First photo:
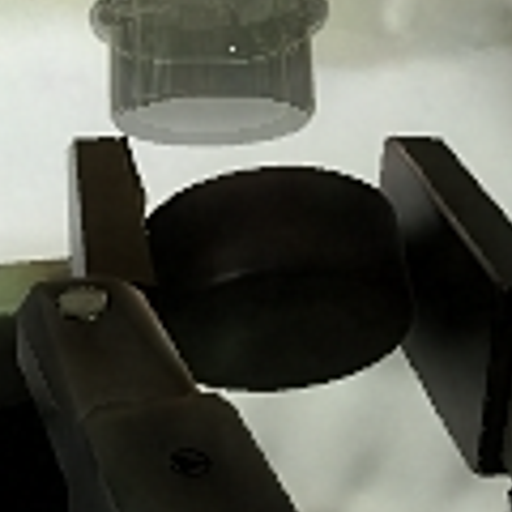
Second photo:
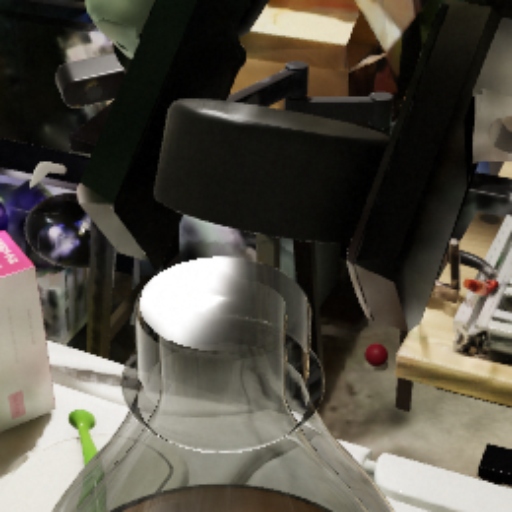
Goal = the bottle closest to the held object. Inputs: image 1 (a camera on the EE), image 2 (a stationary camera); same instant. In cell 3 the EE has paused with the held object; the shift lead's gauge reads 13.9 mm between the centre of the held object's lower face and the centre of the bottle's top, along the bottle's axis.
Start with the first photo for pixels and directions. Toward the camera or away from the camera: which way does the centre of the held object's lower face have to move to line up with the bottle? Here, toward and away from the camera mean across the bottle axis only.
away
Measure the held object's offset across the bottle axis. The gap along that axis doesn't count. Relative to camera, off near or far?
Near
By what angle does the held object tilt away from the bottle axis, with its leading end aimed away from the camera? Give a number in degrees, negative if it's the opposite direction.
+20.0
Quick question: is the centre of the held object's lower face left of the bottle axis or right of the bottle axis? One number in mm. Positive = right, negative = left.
+6
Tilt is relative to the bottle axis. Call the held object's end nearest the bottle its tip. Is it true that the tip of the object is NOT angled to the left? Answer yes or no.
no
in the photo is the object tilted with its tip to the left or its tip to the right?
left
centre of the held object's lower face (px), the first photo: (265, 237)
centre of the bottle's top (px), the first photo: (210, 124)
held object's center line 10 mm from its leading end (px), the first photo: (276, 315)
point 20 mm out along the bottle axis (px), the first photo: (214, 291)
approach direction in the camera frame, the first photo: [0.02, -0.95, 0.33]
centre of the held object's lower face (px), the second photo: (266, 213)
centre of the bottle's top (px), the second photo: (221, 299)
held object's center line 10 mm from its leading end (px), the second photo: (280, 138)
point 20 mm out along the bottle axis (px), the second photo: (219, 169)
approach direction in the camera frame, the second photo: [0.01, 0.88, 0.48]
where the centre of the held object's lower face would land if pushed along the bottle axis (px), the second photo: (265, 302)
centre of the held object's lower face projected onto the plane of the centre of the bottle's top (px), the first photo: (261, 121)
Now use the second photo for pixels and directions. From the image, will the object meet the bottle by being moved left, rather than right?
Yes
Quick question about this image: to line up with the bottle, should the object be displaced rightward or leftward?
It should be displaced leftward.
